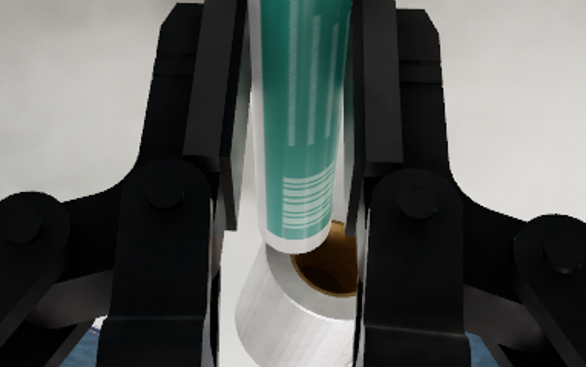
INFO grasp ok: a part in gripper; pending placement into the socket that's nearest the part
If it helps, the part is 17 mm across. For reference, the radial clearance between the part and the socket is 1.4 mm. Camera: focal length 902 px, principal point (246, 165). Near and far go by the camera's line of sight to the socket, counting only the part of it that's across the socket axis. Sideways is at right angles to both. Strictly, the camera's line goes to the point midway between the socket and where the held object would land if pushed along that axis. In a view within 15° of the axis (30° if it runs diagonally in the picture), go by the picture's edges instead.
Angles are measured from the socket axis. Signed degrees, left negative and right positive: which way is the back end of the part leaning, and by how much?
-10°
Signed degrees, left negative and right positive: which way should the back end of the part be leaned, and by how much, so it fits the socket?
+10°
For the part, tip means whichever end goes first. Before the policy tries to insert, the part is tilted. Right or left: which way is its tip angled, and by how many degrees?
Right, 10 degrees
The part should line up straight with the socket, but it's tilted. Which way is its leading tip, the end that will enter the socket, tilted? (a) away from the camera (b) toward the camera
a
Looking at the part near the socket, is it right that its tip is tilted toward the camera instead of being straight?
No
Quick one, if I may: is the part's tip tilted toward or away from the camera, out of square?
Away
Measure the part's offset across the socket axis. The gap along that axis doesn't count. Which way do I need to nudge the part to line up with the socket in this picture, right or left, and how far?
Right, 12.0 mm
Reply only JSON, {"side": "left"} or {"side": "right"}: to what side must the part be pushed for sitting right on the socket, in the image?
{"side": "right"}
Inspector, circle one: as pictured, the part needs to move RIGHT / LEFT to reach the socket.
Right
